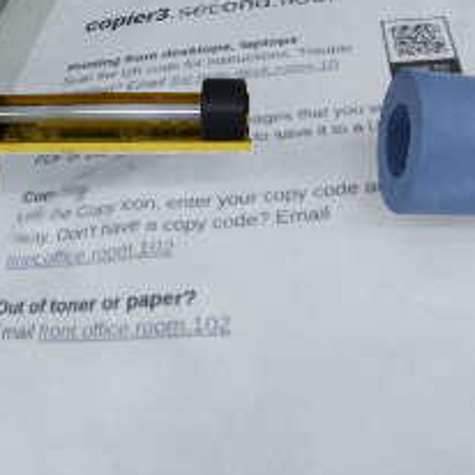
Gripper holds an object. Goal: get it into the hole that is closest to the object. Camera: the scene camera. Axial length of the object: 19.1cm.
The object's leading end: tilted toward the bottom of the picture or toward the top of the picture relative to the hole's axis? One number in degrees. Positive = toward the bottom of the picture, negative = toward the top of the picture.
-3

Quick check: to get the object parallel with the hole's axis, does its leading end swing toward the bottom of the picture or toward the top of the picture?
Down

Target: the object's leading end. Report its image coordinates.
(250, 116)

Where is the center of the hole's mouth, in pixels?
(397, 140)

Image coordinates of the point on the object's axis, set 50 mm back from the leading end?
(43, 116)

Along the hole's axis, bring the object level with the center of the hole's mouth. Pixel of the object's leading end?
(397, 126)
